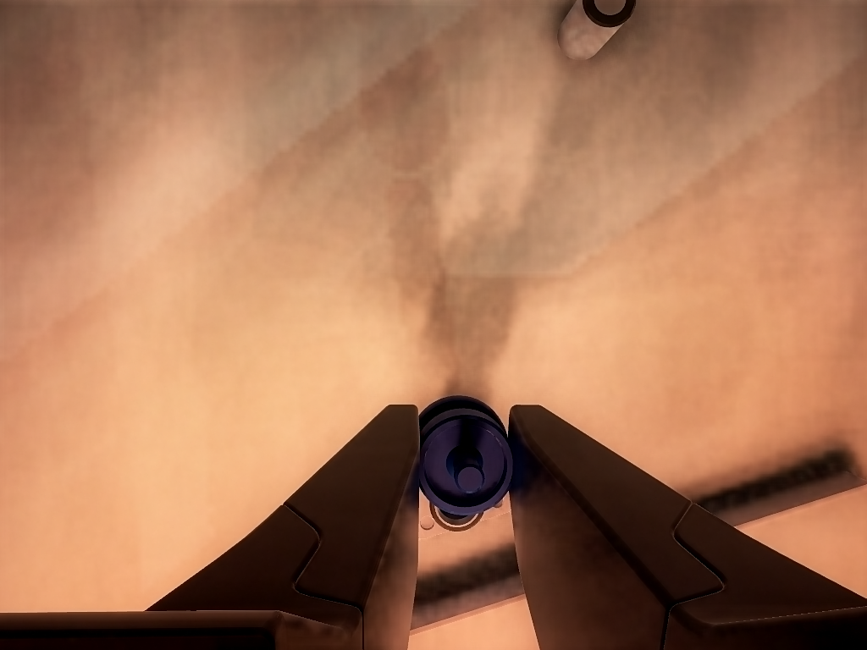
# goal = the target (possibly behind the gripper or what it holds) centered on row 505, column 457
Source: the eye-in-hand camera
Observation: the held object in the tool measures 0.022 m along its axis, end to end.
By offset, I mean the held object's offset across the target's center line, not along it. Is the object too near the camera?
Yes
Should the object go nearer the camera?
No
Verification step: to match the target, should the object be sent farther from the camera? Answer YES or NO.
YES
